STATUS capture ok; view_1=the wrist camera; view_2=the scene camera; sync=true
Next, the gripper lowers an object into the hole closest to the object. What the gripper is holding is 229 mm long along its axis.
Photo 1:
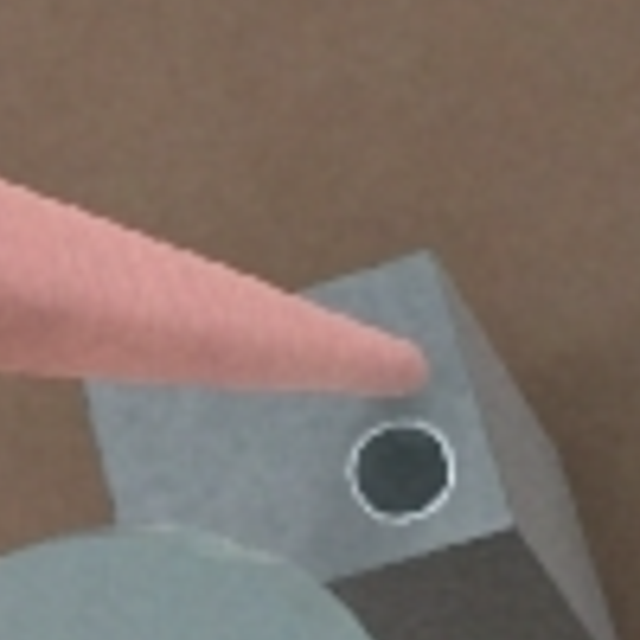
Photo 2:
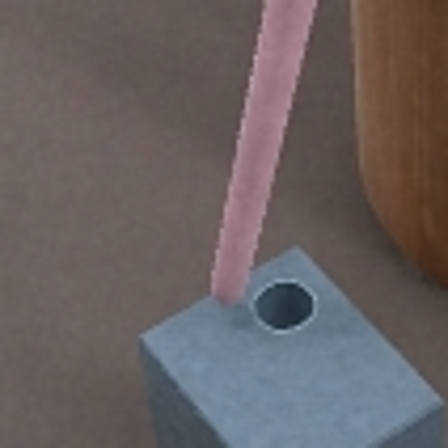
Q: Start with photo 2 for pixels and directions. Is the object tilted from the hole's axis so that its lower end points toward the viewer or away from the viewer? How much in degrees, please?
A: 8 degrees toward

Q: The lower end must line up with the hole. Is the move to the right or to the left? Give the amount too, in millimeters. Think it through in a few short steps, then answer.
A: Lower end at (224, 301), hole at (284, 305)
Gap along the axis ≈ 3.0 mm
Pushed straight in, it lands at (226, 317)
Its miss has a component of 58.6 px to the left
Scale that way ≈ 8.07 px/mm
Offset = 58.6 / 8.07 = 7.3 mm
Answer: 7.3 mm right

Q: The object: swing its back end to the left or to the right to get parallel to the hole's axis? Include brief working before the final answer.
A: Lower end at (224, 301)
30 mm back along its center line: (267, 106)
If it were straight, that would be at (202, 132)
The difference has a component of 67.3 px to the right
At about 8.89 px/mm, that's 67.3 / 8.89 = 7.6 mm
Its back end leans asin(7.6 / 30) = 15° that way, so its lower end points to the left
Answer: left
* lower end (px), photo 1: (405, 369)
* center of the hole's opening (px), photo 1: (401, 470)
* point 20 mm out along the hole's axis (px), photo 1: (343, 394)
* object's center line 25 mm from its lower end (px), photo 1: (360, 360)
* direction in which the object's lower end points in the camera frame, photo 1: [0.33, 0.10, 0.94]
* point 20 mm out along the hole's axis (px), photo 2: (274, 197)
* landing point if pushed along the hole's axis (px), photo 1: (413, 381)

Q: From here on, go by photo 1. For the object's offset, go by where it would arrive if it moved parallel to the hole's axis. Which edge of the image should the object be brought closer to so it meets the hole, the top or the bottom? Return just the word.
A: bottom

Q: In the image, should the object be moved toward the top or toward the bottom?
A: Bottom
